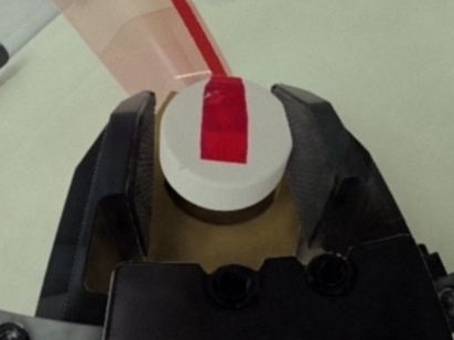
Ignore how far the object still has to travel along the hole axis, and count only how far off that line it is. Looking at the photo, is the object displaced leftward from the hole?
Yes
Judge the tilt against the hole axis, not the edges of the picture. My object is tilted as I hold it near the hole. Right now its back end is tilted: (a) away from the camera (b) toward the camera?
b
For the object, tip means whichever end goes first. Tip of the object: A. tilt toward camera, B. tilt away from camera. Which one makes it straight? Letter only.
A
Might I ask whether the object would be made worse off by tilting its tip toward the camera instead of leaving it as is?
No
